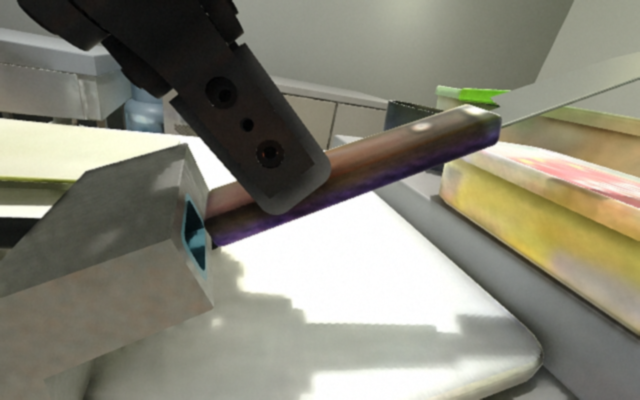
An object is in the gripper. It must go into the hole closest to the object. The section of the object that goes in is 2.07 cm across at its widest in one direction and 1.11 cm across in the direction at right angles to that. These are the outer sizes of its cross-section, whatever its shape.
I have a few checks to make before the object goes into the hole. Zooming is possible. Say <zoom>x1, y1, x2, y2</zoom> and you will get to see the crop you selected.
<zoom>130, 70, 440, 380</zoom>
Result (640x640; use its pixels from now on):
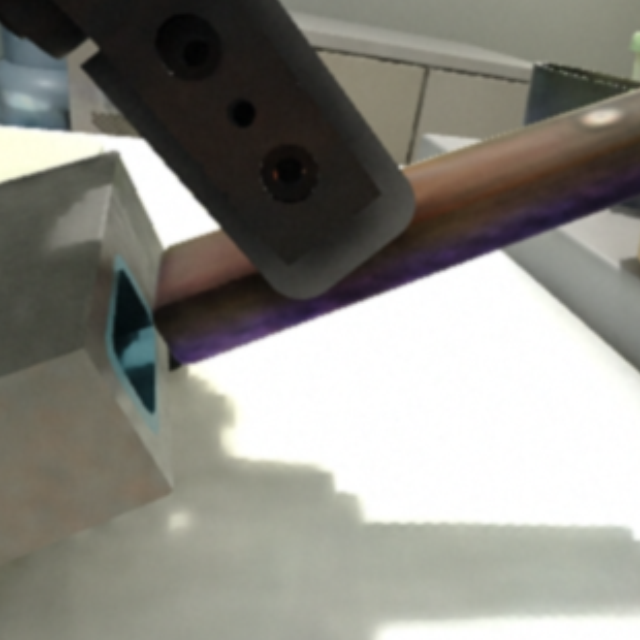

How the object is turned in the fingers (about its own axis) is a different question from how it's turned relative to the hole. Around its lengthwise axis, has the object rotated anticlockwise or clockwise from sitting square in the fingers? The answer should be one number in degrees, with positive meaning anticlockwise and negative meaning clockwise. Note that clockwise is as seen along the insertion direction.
20

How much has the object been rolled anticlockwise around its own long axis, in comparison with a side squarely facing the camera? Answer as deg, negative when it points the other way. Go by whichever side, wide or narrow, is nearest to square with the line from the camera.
31

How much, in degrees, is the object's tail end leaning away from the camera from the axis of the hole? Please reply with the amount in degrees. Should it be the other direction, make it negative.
-6

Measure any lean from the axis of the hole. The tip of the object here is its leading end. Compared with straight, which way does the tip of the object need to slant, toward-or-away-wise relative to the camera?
Toward the camera

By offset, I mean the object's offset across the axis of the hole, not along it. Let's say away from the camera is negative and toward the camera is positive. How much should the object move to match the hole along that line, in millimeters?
+13.0 mm

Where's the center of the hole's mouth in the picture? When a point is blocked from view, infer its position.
(136, 336)

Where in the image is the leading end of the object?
(165, 306)

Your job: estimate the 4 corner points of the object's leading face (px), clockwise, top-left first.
(154, 247), (183, 295), (178, 373), (143, 320)

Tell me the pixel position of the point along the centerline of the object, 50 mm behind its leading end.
(468, 200)

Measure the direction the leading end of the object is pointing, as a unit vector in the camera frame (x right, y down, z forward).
[-0.94, 0.34, -0.09]

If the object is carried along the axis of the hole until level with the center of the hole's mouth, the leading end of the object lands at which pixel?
(150, 312)
